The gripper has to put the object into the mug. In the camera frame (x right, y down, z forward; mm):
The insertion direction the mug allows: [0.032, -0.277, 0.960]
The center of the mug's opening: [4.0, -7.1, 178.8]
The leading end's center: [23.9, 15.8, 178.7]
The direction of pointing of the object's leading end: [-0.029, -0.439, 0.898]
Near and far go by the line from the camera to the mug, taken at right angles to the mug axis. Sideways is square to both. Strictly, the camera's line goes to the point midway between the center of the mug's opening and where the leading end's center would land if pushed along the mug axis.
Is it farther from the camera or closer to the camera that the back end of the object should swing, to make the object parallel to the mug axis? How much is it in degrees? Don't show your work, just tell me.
10° closer

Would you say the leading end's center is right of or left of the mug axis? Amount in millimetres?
16.4 mm right

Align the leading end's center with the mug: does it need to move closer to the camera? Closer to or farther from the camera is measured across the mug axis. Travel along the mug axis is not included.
yes

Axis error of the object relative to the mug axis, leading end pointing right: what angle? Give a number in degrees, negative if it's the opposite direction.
-2
